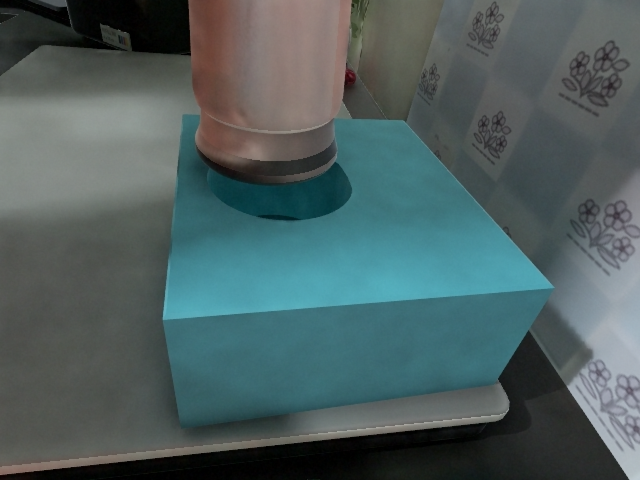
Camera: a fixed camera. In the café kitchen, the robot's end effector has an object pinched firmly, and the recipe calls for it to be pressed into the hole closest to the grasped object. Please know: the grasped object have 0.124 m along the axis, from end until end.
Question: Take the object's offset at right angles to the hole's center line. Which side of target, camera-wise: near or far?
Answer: Far.
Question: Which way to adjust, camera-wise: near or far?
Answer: Near.
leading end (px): [267, 149]
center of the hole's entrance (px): [281, 177]
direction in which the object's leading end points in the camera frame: [-0.10, 0.78, 0.62]
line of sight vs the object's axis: 63.4°
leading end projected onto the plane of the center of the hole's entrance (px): [266, 167]
